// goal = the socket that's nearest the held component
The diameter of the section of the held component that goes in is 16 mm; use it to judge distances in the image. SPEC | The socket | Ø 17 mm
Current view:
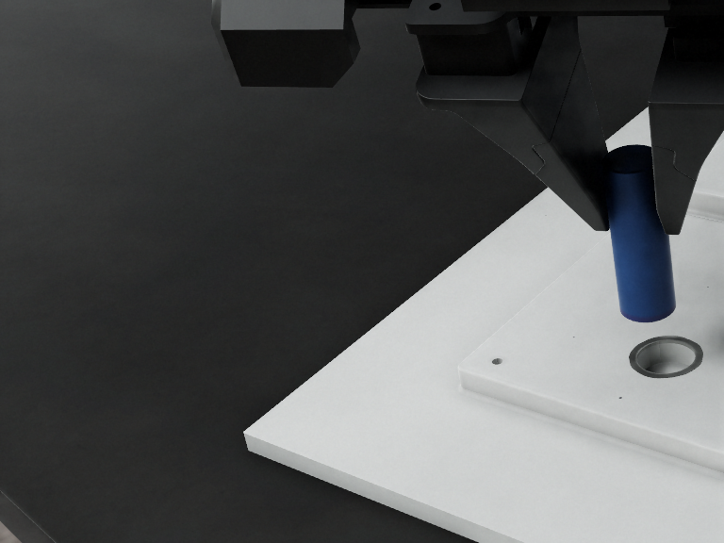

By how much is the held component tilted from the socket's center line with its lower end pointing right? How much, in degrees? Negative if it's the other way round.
0

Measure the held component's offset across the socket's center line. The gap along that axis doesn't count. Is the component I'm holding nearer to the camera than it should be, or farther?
It's nearer than it should be.

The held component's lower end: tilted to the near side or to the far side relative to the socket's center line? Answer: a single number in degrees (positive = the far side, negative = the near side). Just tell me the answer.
1
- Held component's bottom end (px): (648, 308)
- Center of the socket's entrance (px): (666, 356)
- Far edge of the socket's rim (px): (664, 340)
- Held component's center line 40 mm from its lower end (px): (635, 187)
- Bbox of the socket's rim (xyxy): [637, 340, 694, 373]
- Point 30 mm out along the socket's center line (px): (657, 271)
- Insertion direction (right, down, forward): [0.17, 0.85, 0.50]
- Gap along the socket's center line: 22.1 mm
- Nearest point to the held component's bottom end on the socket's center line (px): (660, 294)
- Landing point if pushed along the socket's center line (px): (654, 370)
